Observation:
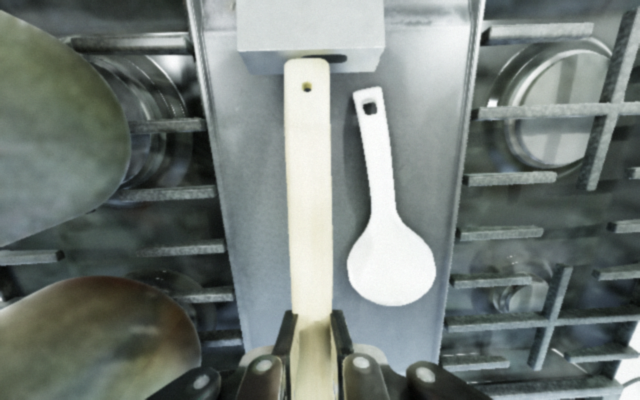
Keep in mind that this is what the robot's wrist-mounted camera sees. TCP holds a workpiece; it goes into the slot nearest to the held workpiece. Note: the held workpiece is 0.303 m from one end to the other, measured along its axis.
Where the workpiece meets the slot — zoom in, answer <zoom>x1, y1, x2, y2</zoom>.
<zoom>210, 30, 400, 220</zoom>
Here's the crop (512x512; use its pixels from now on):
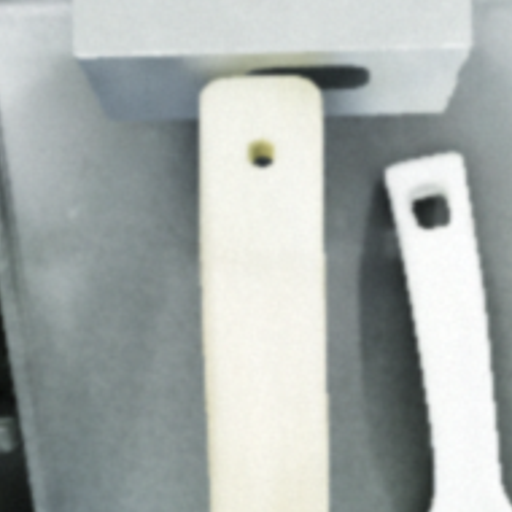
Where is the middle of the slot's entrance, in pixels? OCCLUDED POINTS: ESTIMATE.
[306, 78]
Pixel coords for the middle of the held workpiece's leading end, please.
[260, 85]
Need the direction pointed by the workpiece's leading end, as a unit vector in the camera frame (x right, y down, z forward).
[-0.04, -0.99, 0.12]
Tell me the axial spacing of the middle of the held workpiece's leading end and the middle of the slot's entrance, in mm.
2.0
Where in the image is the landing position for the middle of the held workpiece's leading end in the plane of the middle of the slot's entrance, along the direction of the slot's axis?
[259, 76]
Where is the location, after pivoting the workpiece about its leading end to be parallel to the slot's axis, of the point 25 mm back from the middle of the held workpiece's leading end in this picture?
[264, 199]
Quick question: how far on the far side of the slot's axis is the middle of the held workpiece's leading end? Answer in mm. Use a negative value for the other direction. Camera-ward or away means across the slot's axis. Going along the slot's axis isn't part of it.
-1.1
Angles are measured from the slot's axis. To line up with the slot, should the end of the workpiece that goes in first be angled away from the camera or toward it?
toward
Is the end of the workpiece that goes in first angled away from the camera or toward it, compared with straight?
away
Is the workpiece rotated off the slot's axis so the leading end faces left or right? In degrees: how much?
0°
